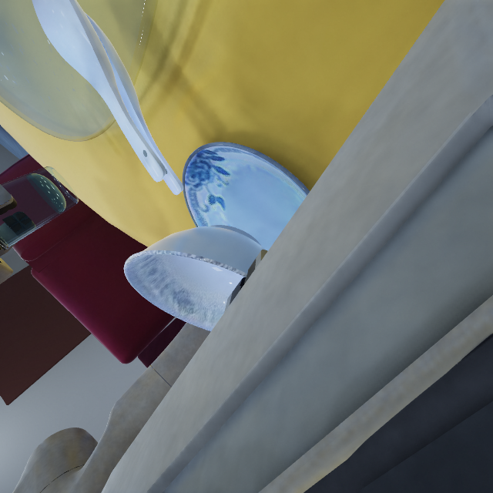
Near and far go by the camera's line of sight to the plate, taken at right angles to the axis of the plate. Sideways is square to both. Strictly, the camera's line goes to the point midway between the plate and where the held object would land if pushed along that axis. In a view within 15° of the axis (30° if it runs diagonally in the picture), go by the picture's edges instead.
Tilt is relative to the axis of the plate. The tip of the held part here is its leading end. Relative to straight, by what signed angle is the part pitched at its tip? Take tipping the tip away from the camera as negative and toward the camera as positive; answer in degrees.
-8°

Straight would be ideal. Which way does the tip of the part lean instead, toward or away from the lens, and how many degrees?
Away from the lens, 8°

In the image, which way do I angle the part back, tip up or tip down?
Tip down

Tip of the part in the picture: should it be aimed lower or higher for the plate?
lower

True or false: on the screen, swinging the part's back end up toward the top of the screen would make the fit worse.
False

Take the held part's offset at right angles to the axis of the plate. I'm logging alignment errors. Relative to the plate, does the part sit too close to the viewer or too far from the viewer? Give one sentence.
It sits too close to the viewer.

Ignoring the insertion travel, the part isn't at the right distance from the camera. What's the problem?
It's too close to the camera.

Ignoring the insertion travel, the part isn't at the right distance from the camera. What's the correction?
Move it farther from the camera.

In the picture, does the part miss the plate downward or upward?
It misses upward in the picture.

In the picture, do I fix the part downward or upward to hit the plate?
Fix it downward in the picture.
